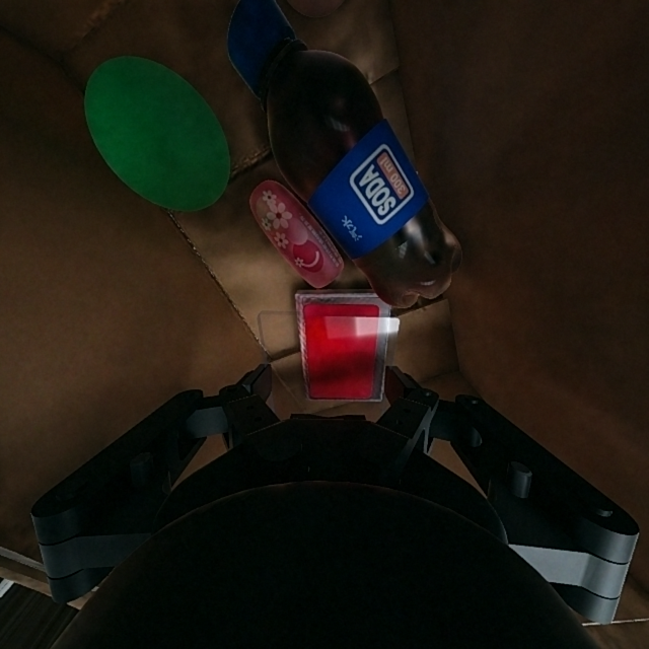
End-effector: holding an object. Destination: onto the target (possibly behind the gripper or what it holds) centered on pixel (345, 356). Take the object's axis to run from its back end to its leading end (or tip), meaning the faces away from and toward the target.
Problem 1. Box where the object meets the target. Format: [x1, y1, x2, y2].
[170, 200, 440, 470]
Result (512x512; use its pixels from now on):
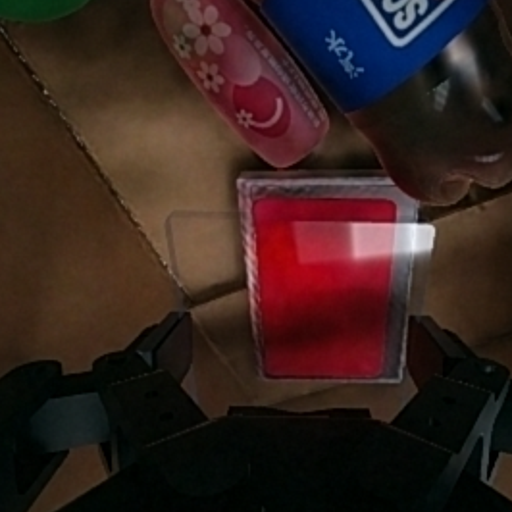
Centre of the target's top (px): [331, 297]
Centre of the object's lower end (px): [301, 364]
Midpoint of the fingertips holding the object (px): [299, 333]
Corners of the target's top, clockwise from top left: [244, 187], [424, 184], [397, 381], [262, 381]
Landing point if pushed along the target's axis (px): [302, 285]
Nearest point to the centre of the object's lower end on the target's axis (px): [339, 377]
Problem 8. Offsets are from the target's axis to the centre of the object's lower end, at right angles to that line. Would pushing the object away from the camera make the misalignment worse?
No
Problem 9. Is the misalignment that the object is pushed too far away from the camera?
No
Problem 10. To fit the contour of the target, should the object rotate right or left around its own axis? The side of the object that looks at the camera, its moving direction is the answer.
Left
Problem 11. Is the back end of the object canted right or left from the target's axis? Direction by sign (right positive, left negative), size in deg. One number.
0
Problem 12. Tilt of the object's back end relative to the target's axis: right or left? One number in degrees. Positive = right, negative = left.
0
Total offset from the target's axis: 16.5 mm
